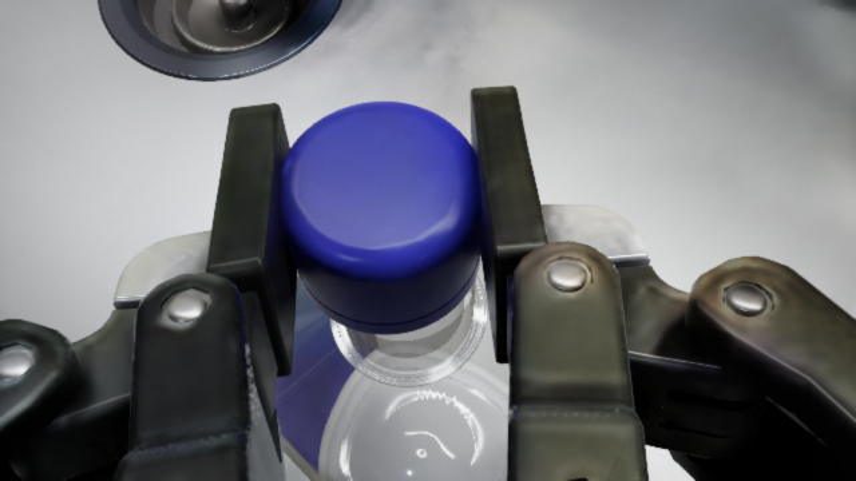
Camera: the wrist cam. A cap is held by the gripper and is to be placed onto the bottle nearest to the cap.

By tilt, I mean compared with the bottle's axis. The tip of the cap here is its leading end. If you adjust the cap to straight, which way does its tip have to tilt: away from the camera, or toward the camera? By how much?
Away from the camera, 6 degrees
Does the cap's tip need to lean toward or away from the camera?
It needs to lean away from the camera.
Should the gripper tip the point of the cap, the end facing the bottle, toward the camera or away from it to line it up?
Away from it
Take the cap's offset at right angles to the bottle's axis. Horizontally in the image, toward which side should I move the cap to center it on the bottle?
The right.
